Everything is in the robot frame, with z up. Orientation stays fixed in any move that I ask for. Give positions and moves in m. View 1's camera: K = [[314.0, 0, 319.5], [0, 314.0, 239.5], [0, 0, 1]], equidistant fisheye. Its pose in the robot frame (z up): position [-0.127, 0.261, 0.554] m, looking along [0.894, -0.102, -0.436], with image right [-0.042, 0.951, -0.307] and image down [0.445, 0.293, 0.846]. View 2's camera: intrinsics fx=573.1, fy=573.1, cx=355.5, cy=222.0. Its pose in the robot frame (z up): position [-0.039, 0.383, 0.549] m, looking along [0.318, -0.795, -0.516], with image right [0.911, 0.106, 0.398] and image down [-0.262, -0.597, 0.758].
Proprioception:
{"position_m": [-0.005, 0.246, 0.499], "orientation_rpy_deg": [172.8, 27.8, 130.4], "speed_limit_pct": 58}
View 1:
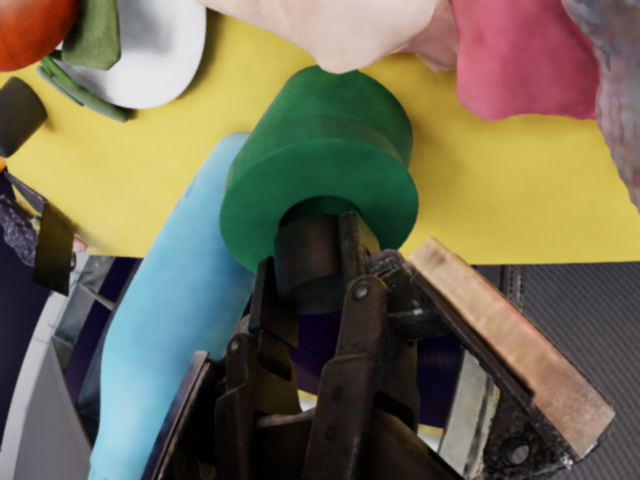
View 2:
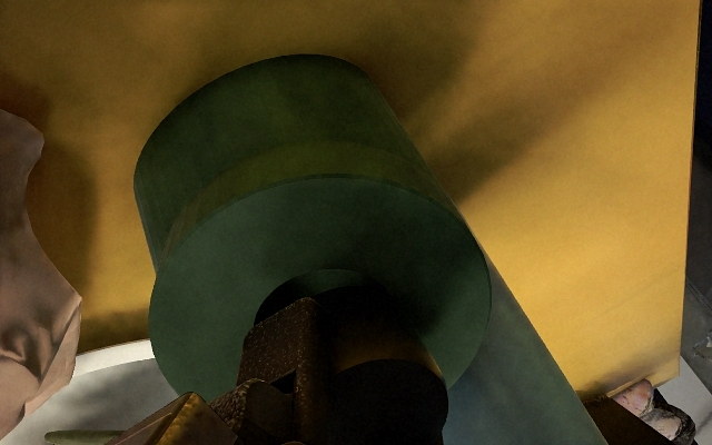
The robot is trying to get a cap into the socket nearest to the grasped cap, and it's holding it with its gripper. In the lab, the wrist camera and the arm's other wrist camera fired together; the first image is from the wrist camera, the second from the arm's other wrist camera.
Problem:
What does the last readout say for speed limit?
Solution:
58%

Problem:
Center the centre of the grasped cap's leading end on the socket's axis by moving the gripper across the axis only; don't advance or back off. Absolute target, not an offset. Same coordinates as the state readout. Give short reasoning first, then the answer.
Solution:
Now at [-0.005, 0.246, 0.499]
Move by [-0.003, 0.003, -0.002]
x: -0.005 - 0.003 = -0.008
y: 0.246 + 0.003 = 0.249
z: 0.499 - 0.002 = 0.497
Final answer: [-0.008, 0.249, 0.497]
